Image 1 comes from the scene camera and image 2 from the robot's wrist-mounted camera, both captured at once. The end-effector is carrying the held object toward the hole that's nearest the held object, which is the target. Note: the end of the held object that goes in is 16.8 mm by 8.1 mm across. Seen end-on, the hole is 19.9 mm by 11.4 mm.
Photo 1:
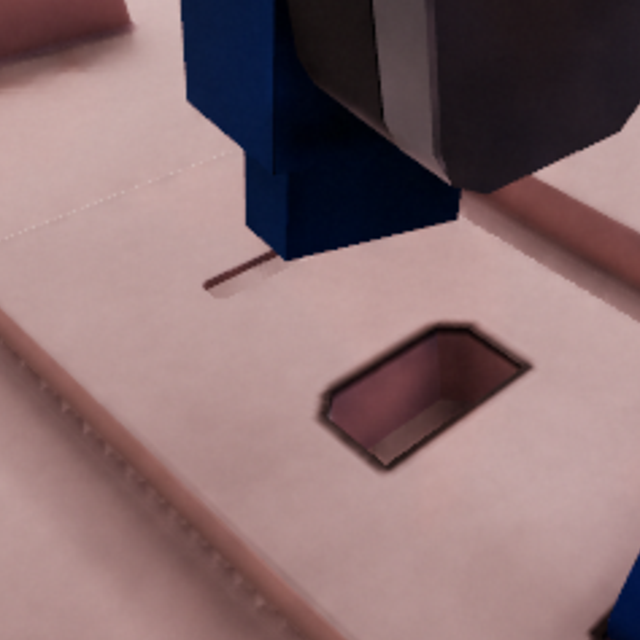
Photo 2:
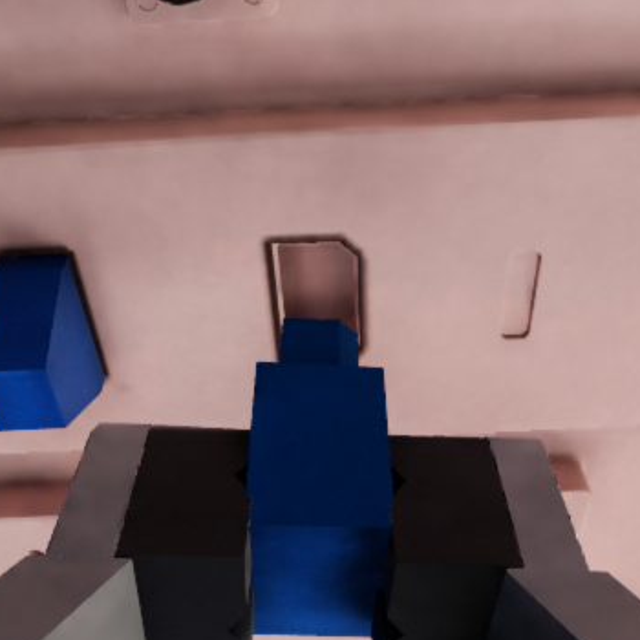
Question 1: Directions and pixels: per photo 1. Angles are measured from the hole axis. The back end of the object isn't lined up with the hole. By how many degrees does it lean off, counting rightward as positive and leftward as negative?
+9.4°
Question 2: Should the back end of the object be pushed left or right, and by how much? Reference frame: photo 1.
Left, 9.4°
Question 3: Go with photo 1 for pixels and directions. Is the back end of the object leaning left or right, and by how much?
Right, 9.4°
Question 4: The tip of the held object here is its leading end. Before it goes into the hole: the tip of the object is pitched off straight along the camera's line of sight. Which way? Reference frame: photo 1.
Toward the lens
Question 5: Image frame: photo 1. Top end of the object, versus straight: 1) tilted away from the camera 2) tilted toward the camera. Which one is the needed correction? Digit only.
2
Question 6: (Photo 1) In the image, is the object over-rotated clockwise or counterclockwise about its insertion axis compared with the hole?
clockwise
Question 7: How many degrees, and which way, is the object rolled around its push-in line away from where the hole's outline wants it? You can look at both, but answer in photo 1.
5.0° clockwise.
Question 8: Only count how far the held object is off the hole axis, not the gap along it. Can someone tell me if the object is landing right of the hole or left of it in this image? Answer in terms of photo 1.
It's landing left of it.
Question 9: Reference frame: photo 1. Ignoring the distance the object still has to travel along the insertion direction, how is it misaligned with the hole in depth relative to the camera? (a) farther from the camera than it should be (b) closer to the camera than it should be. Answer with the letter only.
b
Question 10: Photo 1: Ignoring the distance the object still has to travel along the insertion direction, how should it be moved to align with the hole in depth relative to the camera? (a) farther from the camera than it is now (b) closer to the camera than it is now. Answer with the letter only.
a
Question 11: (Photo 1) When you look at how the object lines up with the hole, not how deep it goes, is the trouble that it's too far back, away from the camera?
No
